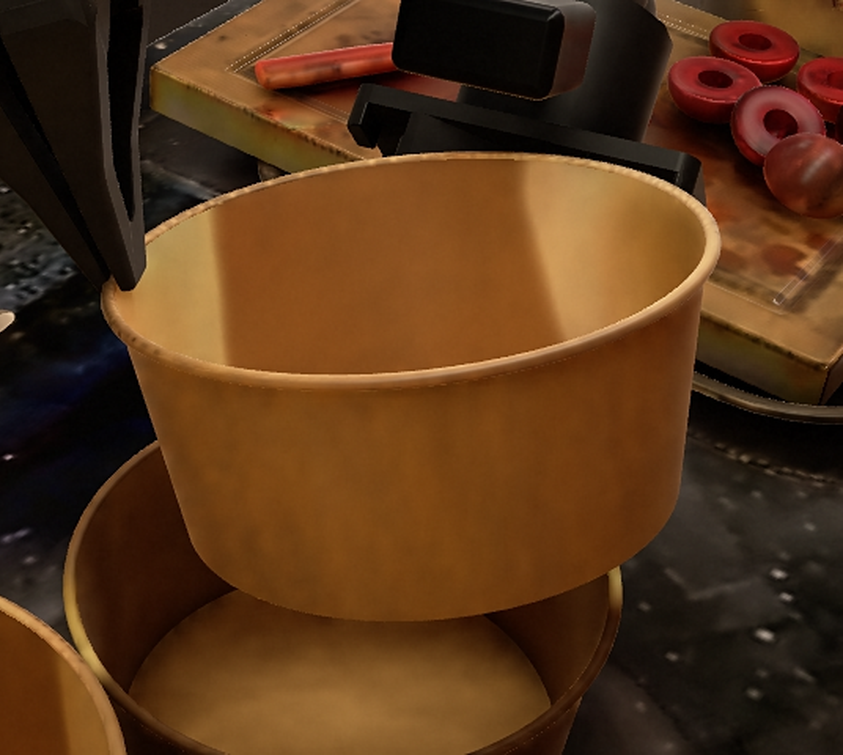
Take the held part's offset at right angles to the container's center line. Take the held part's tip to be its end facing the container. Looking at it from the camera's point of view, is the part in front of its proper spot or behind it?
front
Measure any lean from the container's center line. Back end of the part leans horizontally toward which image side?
Left
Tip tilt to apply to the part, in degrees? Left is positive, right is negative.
+8°
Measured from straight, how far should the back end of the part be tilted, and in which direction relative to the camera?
13°, toward the camera
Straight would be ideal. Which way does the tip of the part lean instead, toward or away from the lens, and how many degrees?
Toward the lens, 13°
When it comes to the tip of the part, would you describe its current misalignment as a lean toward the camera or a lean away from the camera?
Toward
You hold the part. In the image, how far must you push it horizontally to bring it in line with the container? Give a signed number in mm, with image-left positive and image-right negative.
+20.9 mm
